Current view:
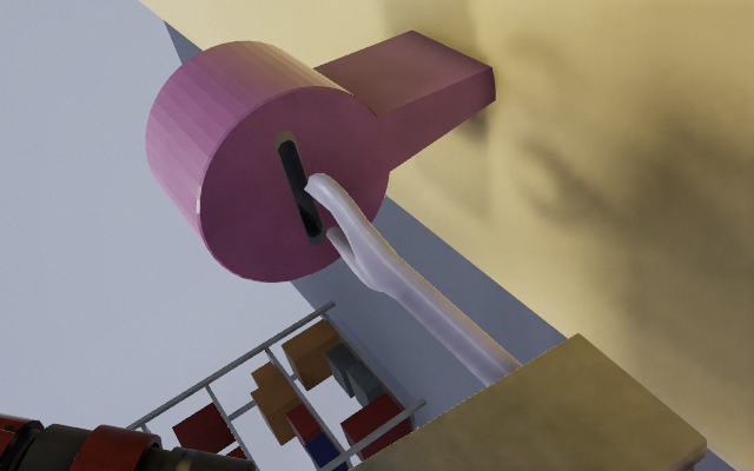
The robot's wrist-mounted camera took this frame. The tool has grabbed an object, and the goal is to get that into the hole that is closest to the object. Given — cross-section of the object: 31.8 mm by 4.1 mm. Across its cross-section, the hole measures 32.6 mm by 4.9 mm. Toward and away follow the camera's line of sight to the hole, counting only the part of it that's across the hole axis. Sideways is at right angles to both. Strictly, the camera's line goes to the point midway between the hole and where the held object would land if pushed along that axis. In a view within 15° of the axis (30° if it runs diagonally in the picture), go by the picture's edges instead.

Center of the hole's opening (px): [301, 191]
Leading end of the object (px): [319, 206]
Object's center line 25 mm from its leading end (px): [367, 250]
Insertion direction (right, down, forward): [-0.54, -0.47, 0.70]
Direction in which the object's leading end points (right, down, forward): [-0.49, -0.43, 0.76]
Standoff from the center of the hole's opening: 0.0146 m
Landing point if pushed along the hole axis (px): [292, 181]
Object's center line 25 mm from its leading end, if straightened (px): [372, 254]
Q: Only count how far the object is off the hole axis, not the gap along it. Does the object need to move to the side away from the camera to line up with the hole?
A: Yes
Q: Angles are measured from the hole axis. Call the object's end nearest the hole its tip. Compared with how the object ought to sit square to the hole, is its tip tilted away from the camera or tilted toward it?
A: Away from the camera
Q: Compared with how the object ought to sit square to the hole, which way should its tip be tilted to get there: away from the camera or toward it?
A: Toward it
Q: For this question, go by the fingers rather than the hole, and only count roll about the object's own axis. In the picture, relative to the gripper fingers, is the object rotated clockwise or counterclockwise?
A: It's rotated counterclockwise.
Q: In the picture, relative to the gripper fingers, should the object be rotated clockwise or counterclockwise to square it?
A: It should be rotated clockwise.
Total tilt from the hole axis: 5°
